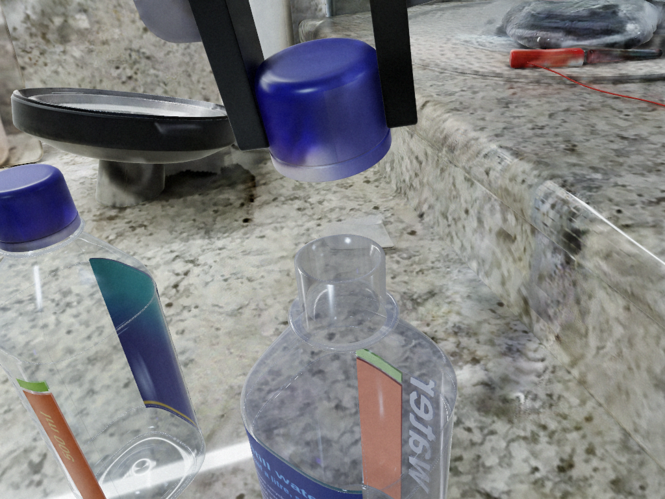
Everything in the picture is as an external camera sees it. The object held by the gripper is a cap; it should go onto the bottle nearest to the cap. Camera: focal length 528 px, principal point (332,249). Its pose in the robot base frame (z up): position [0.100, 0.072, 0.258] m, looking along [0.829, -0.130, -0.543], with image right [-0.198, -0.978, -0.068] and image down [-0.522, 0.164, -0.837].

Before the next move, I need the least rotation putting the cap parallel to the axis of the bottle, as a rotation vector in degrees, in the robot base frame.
[8, 6, 0]

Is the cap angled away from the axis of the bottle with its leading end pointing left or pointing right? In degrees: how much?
6 degrees right

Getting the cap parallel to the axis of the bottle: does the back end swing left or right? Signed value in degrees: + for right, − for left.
6

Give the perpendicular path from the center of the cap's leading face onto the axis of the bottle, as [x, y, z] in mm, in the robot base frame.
[-5.8, 1.0, 0.0]

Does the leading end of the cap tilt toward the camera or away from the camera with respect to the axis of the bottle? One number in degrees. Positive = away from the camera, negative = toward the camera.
8

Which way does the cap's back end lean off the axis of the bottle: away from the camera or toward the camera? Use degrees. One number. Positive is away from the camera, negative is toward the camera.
-8

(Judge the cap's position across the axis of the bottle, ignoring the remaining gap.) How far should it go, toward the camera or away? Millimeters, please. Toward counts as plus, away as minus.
+6 mm

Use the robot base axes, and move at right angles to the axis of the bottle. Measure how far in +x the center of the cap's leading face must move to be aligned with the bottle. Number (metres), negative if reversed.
-0.006
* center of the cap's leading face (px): (331,148)
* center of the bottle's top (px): (339,257)
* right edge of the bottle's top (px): (385,254)
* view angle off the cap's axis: 61 degrees
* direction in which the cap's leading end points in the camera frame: [0.18, 0.74, 0.64]
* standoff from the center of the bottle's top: 0.030 m
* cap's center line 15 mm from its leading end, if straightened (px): (327,89)
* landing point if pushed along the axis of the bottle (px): (338,246)
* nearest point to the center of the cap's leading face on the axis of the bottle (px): (332,157)
